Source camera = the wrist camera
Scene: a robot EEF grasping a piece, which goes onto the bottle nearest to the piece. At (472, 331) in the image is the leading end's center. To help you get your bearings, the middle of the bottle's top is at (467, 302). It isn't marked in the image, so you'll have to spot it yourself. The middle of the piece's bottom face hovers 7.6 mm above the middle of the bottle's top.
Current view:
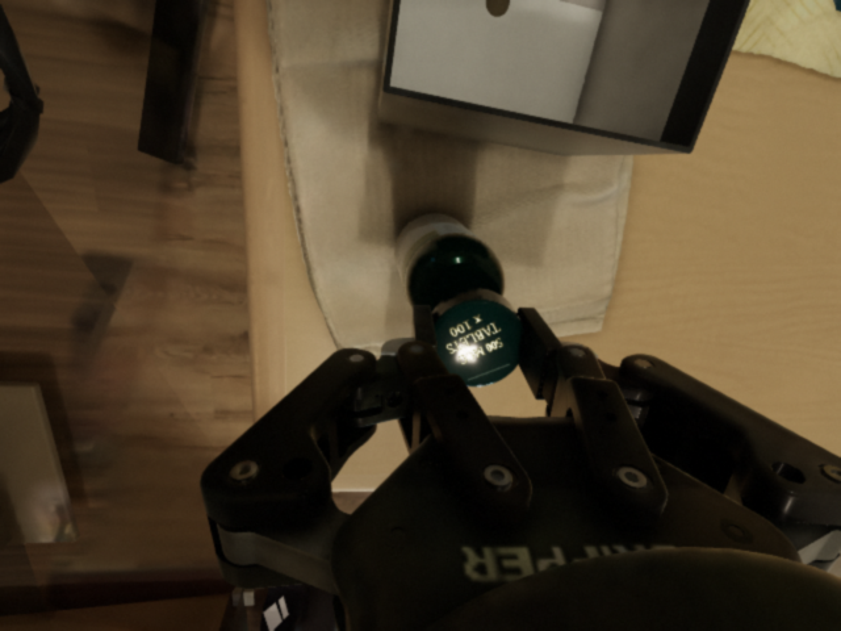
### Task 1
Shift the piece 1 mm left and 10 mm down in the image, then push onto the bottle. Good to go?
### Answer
No. That move goes the wrong way. Swing the piece's rear end 6.8° right, pivoting on its leading end. Move the piece 1 mm left and 10 mm up in the image. Then slide it straight on.

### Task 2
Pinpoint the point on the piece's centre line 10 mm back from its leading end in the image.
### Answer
(475, 342)

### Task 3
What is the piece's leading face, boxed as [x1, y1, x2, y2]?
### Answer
[426, 287, 519, 370]

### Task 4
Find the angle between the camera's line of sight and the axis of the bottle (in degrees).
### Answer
24.2°

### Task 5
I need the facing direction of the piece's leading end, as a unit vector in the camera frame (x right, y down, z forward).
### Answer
[0.00, -0.40, 0.91]

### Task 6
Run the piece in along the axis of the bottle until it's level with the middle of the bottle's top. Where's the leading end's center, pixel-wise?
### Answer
(468, 324)
